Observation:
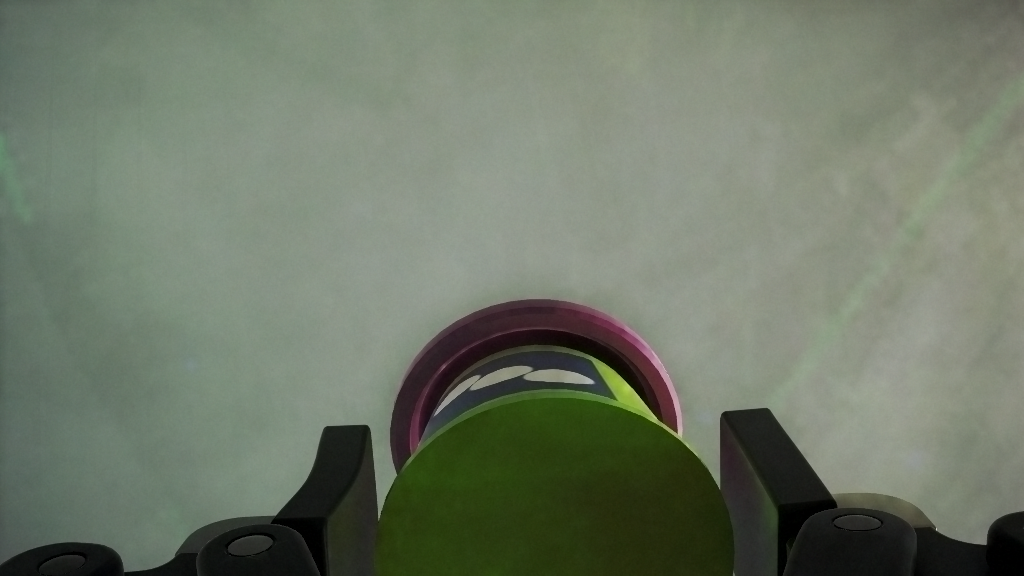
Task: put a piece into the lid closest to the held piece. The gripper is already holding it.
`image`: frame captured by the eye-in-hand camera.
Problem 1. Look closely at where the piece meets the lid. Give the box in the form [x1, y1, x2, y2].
[300, 176, 700, 576]
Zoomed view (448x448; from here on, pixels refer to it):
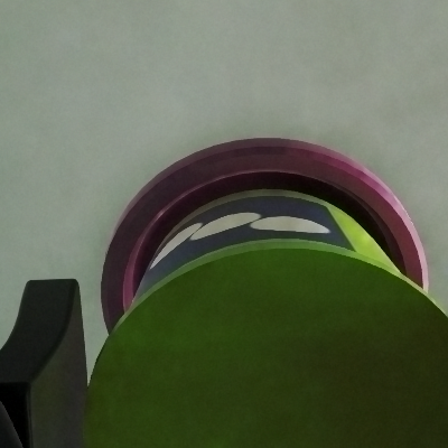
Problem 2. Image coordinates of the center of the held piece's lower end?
(266, 298)
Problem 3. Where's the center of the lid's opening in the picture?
(264, 295)
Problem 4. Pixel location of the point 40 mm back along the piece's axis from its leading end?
(269, 410)
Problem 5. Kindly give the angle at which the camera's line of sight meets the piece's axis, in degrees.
20 deg
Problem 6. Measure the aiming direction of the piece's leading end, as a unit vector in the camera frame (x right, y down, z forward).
[0.01, -0.21, 0.98]
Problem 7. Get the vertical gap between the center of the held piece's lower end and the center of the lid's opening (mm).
3 mm
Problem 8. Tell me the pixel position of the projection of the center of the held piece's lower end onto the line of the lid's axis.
(265, 303)
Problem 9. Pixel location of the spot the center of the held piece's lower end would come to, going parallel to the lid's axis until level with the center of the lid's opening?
(266, 291)
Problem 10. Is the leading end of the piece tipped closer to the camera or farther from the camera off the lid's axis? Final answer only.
farther
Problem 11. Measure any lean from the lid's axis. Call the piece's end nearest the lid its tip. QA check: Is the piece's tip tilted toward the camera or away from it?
The tip is tilted 5° away from the camera.
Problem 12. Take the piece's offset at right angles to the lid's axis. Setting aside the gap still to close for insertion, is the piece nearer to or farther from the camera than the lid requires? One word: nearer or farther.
nearer
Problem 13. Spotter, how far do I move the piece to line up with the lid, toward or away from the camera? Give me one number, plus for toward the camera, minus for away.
-1 mm
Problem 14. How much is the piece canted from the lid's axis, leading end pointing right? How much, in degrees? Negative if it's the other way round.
1
